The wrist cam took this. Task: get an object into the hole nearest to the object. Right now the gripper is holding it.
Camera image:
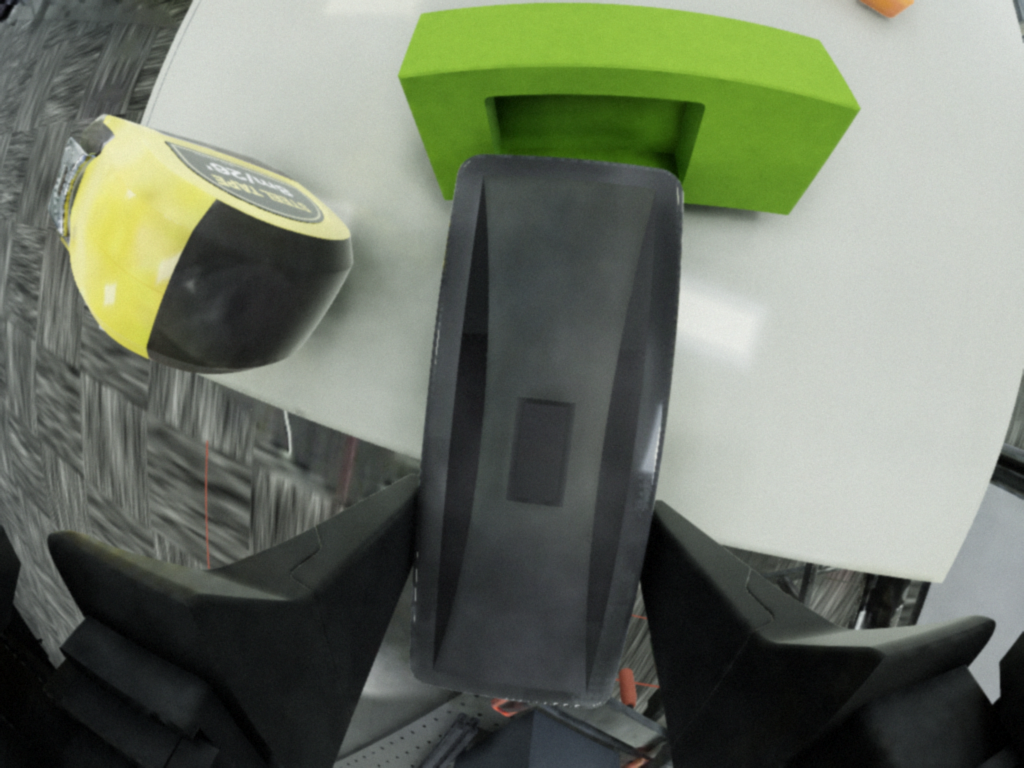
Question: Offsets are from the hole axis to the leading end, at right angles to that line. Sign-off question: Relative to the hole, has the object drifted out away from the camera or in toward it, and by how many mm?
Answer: Out away from the camera, 4.6 mm

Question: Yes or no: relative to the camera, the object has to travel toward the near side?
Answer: Yes

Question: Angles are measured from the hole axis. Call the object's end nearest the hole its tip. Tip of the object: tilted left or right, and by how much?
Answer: Right by 6°

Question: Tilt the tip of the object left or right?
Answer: Left

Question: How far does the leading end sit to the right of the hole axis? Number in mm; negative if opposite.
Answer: -5.8

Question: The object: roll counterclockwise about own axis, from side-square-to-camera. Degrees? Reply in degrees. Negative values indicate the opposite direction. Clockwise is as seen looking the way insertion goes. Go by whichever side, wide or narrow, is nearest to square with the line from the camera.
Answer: 1

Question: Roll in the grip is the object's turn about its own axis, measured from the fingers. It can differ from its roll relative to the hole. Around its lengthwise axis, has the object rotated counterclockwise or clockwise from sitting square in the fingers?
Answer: counterclockwise

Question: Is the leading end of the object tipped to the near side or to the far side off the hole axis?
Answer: near side

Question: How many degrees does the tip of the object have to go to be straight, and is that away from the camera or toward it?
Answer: 14°, away from the camera
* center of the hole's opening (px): (595, 143)
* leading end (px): (573, 184)
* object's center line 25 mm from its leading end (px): (564, 283)
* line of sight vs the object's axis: 65°
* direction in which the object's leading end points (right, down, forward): [0.11, -0.99, -0.02]
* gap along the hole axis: 9.7 mm
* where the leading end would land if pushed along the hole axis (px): (572, 155)
